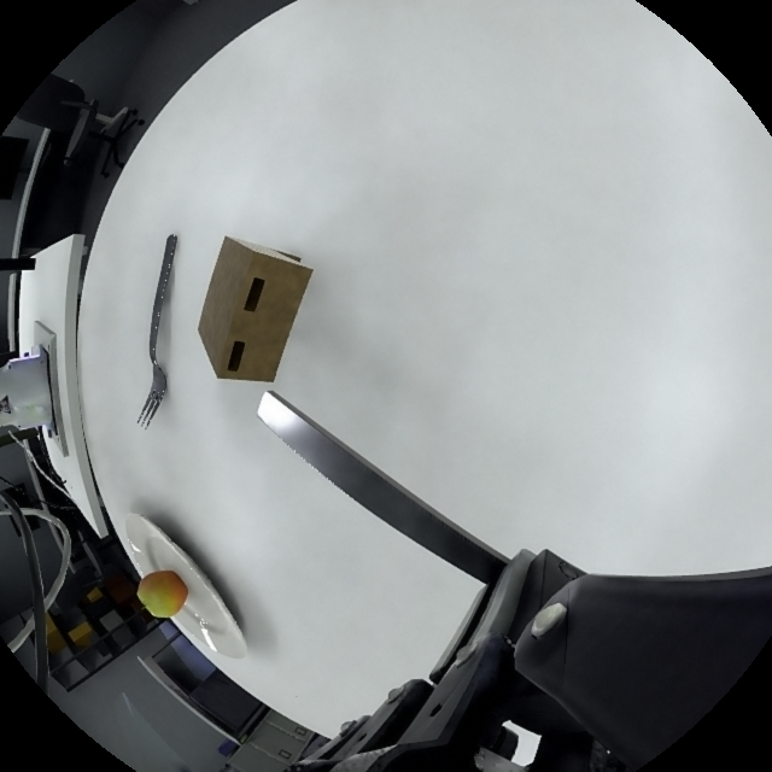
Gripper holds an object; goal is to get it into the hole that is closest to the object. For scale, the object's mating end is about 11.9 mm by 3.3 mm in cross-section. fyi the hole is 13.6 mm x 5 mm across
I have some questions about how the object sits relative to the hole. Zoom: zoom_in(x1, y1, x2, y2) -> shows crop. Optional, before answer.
zoom_in(210, 300, 400, 490)
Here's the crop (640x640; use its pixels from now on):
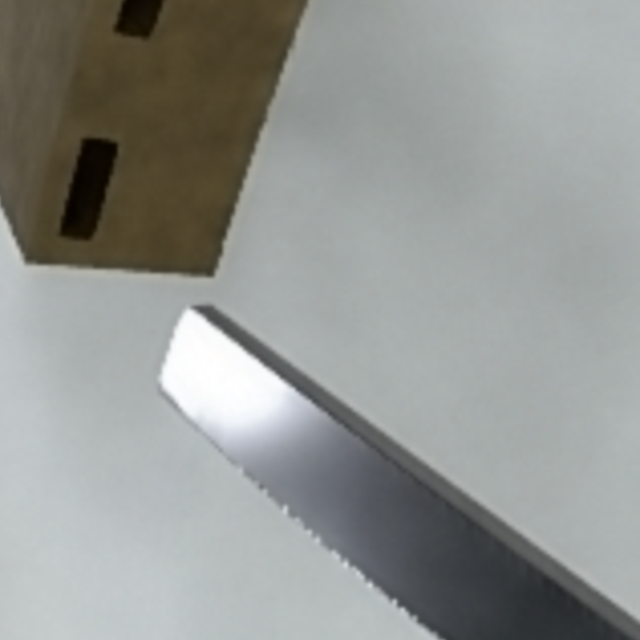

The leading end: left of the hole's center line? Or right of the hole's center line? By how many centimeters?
Left, 0.01 cm

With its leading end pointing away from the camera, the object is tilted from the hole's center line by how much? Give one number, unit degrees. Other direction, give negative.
-15

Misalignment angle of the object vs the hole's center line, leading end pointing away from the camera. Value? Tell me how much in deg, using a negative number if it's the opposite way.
-15

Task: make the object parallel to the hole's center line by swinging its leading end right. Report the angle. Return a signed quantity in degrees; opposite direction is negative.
14

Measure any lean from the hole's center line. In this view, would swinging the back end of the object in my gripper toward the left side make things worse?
No

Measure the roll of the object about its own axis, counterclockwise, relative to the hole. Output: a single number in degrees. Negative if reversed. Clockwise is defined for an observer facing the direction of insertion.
-4

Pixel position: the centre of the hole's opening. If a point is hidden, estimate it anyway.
(88, 190)

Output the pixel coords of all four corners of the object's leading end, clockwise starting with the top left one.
(186, 302), (208, 300), (177, 386), (155, 390)

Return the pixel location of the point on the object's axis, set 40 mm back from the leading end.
(496, 597)

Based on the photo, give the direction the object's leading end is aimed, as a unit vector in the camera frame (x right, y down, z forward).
[-0.81, -0.51, 0.31]

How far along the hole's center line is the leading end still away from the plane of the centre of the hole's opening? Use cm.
3.48 cm

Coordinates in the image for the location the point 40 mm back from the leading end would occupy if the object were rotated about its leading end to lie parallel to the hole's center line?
(382, 637)

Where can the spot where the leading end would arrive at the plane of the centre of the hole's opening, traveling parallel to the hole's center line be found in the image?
(87, 190)
